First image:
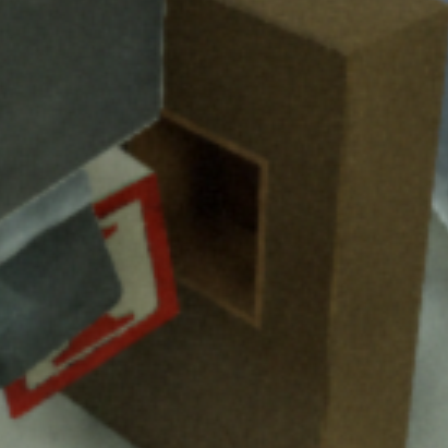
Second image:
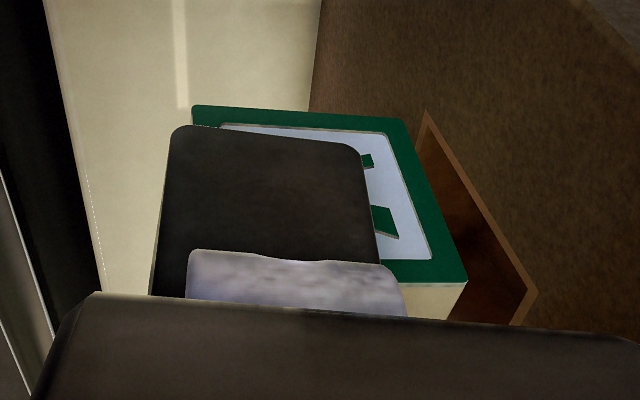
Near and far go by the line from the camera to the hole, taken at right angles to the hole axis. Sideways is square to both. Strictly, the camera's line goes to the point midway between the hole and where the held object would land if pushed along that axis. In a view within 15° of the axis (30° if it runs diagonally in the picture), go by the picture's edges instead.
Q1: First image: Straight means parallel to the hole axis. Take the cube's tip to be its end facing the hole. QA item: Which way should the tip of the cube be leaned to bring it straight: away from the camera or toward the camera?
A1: The tip should be leaned 11.0° away from the camera.
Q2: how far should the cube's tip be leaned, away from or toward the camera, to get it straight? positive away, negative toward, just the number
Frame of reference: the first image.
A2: +11.0°
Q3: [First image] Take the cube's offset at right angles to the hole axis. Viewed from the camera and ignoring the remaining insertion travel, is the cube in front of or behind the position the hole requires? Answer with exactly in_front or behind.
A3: behind
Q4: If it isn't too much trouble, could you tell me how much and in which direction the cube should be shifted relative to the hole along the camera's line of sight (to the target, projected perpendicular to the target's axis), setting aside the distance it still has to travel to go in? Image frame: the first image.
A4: 3.4 mm toward the camera
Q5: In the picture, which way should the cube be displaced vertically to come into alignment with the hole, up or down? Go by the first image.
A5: Down
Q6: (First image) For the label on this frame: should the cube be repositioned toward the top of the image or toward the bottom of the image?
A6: Bottom
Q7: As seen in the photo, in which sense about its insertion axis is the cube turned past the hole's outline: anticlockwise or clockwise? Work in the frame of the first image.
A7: anticlockwise
